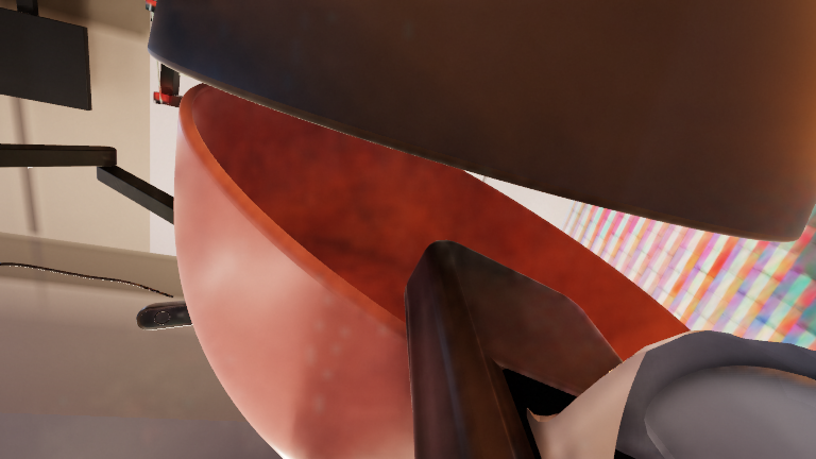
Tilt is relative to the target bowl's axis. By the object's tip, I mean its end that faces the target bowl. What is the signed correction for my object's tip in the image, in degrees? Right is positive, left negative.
-13°

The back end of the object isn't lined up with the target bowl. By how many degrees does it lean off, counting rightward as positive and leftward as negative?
-13°

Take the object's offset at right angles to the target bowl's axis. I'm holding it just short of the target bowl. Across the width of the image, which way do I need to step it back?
To the left.

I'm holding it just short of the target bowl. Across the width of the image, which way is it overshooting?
To the right.

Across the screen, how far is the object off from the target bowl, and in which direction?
13.4 mm to the right

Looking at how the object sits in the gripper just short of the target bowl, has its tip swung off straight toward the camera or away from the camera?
Its tip has swung 4° away from the camera.
